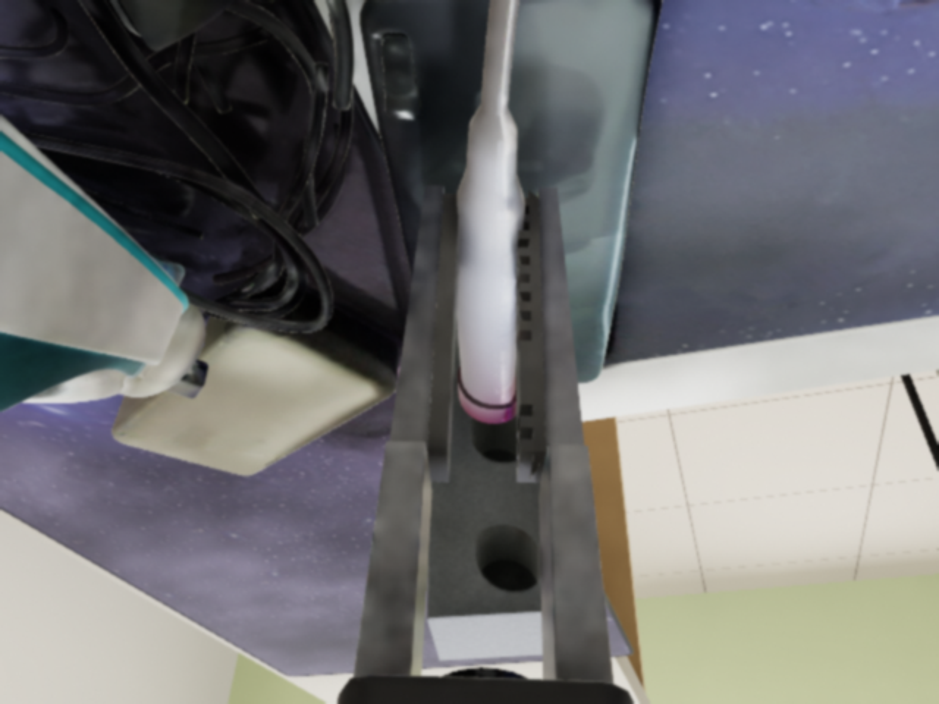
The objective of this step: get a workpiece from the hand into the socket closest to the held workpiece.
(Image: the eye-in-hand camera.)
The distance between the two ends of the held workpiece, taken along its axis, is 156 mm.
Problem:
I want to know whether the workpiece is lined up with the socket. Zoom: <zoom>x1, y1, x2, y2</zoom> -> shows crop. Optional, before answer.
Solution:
<zoom>360, 250, 660, 550</zoom>
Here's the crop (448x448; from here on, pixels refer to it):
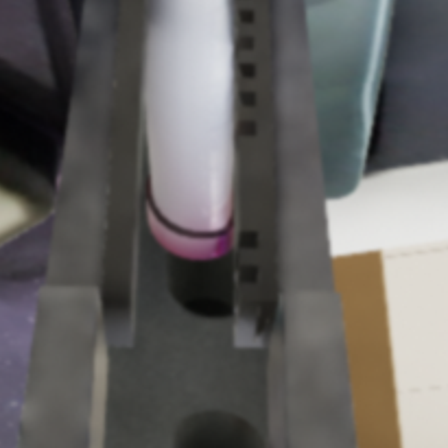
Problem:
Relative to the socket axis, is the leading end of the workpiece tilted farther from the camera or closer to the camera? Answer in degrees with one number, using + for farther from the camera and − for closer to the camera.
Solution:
-1
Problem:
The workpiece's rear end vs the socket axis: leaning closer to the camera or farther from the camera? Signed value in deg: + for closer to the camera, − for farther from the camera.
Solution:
-1
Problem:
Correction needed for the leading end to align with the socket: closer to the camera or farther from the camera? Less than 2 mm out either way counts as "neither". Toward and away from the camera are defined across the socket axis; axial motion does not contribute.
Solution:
neither
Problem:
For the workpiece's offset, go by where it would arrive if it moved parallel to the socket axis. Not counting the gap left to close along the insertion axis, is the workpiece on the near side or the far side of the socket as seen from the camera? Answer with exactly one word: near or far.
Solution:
near
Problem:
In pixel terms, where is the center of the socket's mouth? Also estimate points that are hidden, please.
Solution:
(208, 276)
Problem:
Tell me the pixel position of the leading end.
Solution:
(191, 222)
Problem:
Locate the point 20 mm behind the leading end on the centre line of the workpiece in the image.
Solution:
(194, 145)
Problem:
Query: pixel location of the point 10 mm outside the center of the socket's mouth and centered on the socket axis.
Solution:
(206, 245)
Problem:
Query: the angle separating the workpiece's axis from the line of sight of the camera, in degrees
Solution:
36
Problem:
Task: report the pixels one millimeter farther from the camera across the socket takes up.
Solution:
4.7
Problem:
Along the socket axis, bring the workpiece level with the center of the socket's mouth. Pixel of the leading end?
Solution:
(196, 284)
